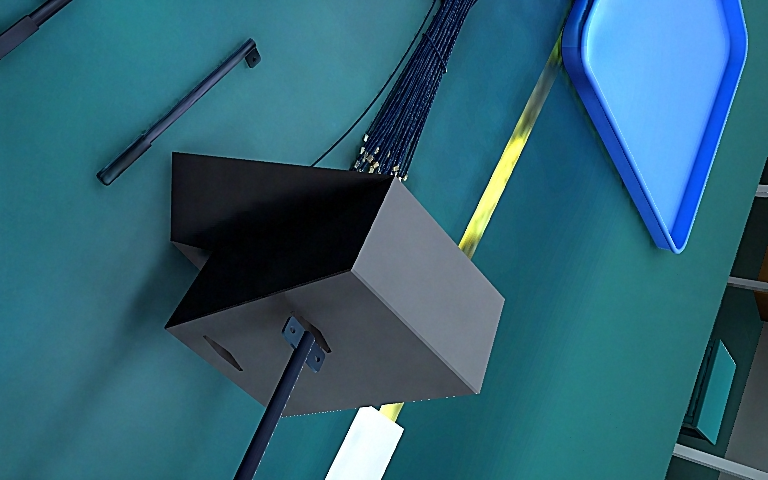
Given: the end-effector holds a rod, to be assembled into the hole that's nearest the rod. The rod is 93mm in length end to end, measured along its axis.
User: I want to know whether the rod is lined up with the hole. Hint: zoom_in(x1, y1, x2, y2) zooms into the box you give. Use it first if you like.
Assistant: zoom_in(180, 210, 450, 480)
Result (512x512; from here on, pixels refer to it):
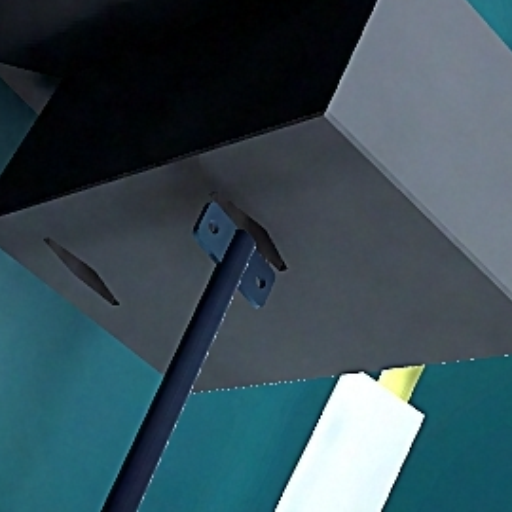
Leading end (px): [244, 237]
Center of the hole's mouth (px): [251, 231]
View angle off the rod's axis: 52.8 degrees
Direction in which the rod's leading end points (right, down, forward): [0.26, -0.63, 0.73]
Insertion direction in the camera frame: [0.32, -0.72, 0.62]
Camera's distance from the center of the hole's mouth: 21.8 cm
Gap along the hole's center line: 5.4 mm
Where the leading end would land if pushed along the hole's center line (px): [257, 210]

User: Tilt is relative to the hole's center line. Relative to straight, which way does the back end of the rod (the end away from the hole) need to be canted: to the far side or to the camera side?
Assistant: Far side

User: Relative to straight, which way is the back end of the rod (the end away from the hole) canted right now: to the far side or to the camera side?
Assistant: Camera side

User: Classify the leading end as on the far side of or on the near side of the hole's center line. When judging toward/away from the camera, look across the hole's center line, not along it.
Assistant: Near side

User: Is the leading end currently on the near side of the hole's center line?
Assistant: Yes
